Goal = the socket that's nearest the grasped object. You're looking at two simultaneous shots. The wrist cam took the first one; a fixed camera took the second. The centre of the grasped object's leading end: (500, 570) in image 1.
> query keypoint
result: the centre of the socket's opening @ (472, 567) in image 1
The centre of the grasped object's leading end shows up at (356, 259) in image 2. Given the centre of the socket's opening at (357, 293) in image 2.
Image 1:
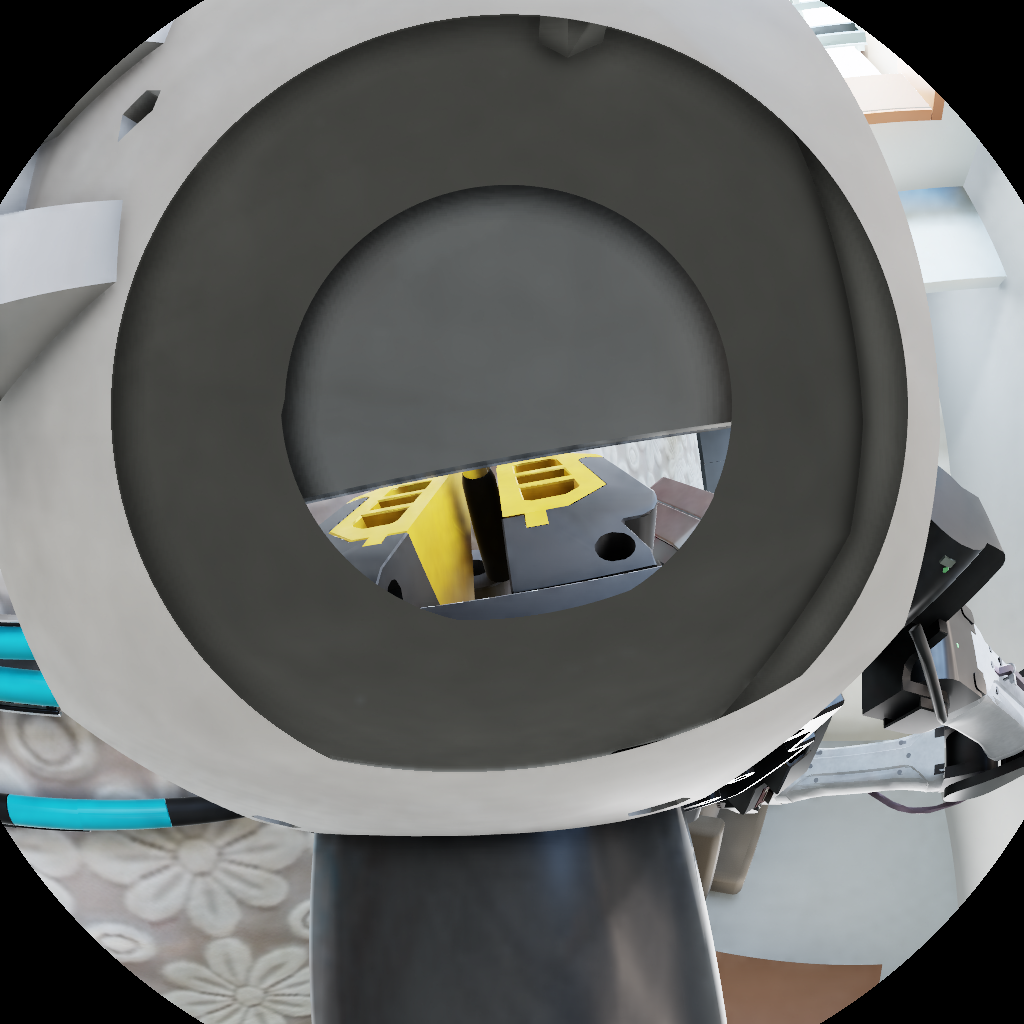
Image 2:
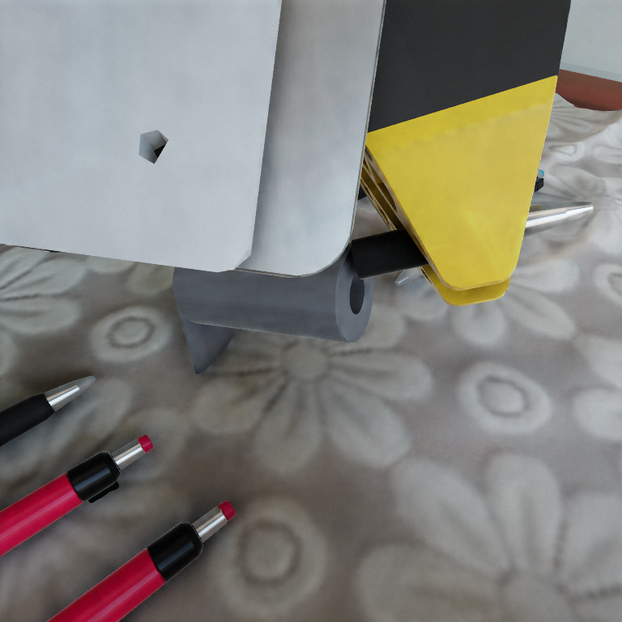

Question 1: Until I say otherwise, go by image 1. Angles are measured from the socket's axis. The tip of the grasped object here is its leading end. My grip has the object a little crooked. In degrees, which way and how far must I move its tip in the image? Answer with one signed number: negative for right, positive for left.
7°
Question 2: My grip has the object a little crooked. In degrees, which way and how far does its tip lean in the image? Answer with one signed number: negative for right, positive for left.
-7°
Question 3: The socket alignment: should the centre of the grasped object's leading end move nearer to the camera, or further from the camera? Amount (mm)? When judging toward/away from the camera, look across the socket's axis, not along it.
Further, 7.7 mm
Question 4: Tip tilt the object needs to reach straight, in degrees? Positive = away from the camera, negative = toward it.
-17°
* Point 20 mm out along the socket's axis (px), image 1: (466, 514)
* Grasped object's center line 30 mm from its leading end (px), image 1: (482, 498)
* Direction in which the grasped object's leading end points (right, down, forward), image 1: [0.15, 0.76, 0.63]
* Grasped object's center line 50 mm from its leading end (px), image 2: (566, 212)
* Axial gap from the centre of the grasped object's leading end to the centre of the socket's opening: 2.2 mm
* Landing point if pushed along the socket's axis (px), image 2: (349, 259)
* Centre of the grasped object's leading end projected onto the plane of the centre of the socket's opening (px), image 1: (501, 575)
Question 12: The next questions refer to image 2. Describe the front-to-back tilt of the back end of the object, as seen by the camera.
Leaning away from the camera
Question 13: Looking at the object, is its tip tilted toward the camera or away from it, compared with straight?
toward
